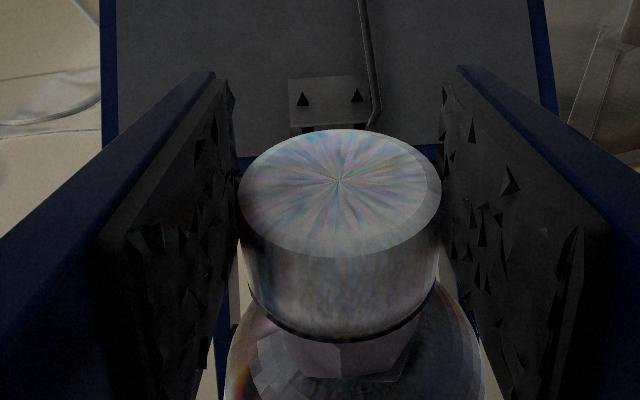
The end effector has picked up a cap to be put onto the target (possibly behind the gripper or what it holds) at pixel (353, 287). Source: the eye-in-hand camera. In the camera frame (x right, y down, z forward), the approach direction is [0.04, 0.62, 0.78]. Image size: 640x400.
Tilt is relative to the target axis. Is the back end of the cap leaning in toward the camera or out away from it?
away
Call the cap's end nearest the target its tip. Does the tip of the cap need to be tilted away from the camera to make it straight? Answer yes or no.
yes
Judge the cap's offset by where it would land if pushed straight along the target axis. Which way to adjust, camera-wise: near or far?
Far.
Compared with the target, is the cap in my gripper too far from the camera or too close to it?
It's too close to the camera.
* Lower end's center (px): (340, 265)
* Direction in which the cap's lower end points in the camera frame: [0.05, 0.76, 0.64]
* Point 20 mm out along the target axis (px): (353, 229)
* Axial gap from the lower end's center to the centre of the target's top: 18 mm
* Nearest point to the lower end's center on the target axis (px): (353, 236)
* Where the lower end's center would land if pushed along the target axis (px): (342, 314)
